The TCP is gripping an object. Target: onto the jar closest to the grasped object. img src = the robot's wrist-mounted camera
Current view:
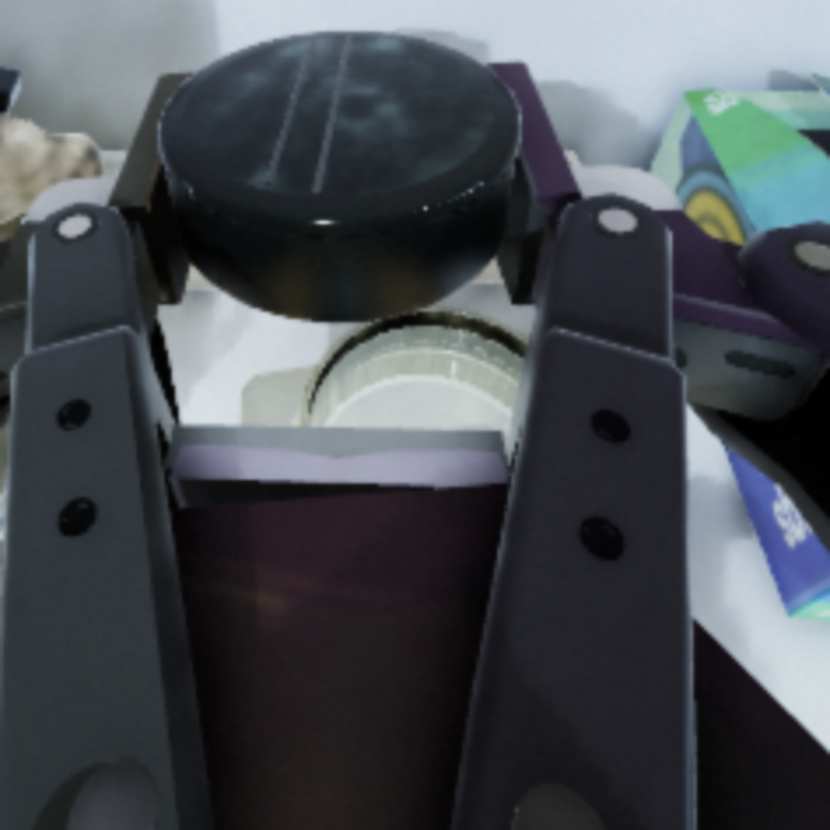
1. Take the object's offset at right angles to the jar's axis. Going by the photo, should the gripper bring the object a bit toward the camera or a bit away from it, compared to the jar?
A bit toward the camera, 25.8 mm.
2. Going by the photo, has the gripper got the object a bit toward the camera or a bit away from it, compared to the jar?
A bit away from the camera, 25.8 mm.
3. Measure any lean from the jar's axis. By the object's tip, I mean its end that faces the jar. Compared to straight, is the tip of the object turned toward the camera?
Yes
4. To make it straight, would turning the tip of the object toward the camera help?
No
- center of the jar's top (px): (446, 430)
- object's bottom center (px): (338, 200)
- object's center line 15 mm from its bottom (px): (335, 126)
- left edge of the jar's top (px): (298, 409)
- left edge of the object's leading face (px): (185, 191)
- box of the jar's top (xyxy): [298, 305, 607, 604]
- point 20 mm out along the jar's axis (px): (460, 365)
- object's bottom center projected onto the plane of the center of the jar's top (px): (340, 288)
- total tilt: 7°
